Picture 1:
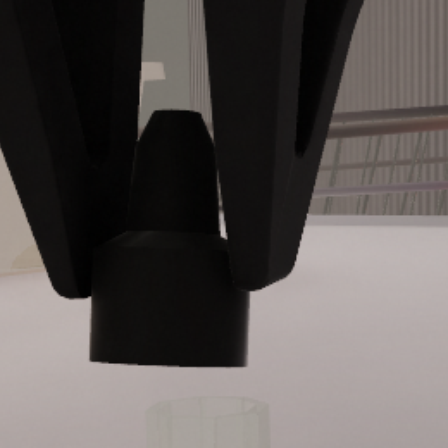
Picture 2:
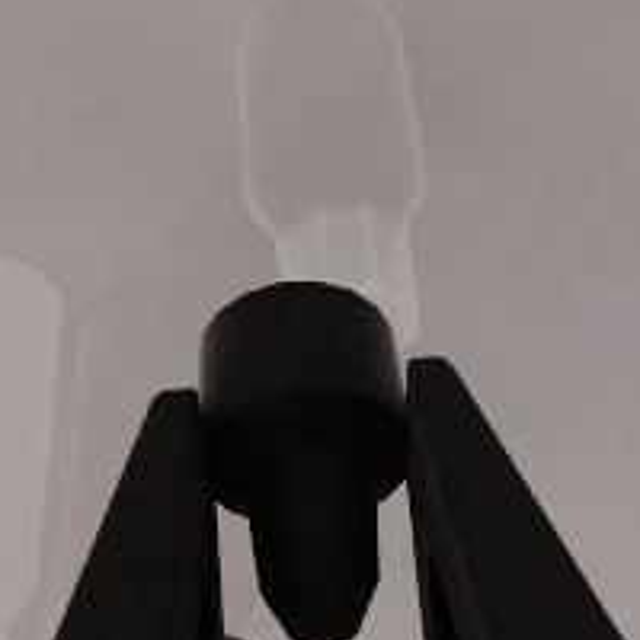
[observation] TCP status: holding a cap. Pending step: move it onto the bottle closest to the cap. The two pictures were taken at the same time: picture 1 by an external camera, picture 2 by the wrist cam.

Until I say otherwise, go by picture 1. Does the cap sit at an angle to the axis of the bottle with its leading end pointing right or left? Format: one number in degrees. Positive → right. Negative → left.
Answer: -3

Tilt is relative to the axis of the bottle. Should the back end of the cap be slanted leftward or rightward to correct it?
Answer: It should be slanted leftward.
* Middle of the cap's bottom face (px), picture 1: [168, 364]
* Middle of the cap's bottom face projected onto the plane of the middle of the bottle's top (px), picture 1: [169, 400]
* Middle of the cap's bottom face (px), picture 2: [298, 354]
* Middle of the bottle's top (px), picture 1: [206, 406]
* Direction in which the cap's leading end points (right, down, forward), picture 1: [-0.02, 1.00, 0.02]
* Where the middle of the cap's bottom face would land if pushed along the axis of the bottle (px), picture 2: [295, 318]

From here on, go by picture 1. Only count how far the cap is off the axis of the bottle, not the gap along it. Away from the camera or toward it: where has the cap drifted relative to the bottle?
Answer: Away from it

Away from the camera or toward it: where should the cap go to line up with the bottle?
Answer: Toward it
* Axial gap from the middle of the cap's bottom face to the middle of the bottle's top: 4.3 mm
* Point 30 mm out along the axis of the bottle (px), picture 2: [383, 617]
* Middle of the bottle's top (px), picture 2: [350, 328]

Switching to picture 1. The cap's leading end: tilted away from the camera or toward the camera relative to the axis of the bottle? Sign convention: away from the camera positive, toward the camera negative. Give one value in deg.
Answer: -8

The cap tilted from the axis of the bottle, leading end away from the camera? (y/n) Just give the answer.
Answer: No
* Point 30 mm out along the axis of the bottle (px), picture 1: [200, 140]
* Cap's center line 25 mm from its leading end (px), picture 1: [173, 148]

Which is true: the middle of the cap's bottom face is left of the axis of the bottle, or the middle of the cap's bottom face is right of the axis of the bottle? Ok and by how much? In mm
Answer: Left, 4.3 mm
